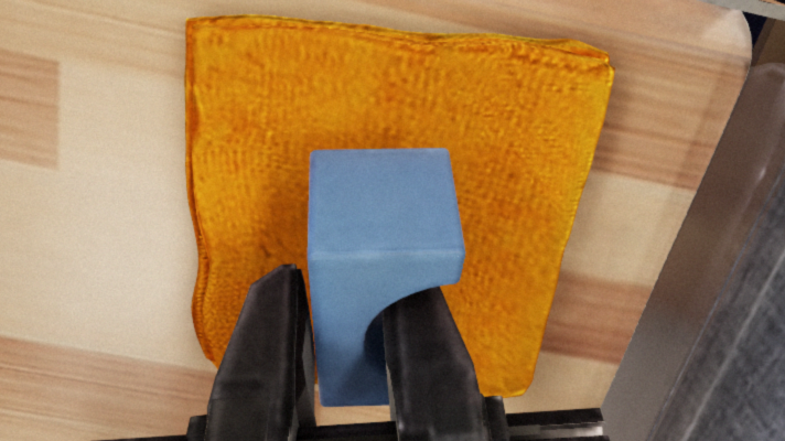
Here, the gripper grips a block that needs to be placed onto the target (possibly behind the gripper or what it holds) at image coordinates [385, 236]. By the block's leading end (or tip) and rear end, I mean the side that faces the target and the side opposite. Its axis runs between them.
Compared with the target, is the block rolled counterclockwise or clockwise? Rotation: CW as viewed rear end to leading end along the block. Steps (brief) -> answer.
Across its leading end, its midline runs from (314, 237) to (438, 236)
Matched to the target, that would run from (314, 235) to (438, 238)
So it's rolled about 4° counterclockwise
Answer: counterclockwise
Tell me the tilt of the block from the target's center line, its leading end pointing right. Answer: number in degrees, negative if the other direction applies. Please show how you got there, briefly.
Leading end at (376, 237)
30 mm back along its center line: (383, 343)
If it were straight, that would be at (375, 303)
The difference has a component of 8.0 px right
At about 4.76 px/mm, that's 8.0 / 4.76 = 1.7 mm
Its rear end leans asin(1.7 / 30) = 3° that way, so its leading end points left
Answer: -3
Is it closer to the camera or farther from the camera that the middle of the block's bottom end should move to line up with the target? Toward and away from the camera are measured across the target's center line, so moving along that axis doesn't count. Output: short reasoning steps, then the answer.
Leading end at (376, 237), target at (385, 236)
Gap along the axis ≈ 17.0 mm
Pushed straight on, it lands at (377, 207)
Its miss has a component of 28.2 px closer to the camera
Scale that way ≈ 3.39 px/mm
Offset = 28.2 / 3.39 = 8.3 mm
Answer: farther
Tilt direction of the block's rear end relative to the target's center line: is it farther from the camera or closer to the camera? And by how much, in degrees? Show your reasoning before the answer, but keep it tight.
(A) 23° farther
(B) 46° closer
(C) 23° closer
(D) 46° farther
If it were straight, the block would be seen about 27° from end-on
It's seen about 50° from end-on
Its rear end leans 50 - 27 = 23° farther from the camera, so its leading end points closer to the camera
Answer: A
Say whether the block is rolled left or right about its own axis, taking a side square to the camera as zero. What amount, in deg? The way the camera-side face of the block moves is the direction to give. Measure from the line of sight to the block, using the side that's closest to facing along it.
right, 4°
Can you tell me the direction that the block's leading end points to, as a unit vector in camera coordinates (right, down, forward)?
[-0.05, -0.76, 0.65]
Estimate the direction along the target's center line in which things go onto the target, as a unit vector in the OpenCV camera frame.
[0.00, -0.45, 0.89]
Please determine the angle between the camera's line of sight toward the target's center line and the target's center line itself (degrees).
27°
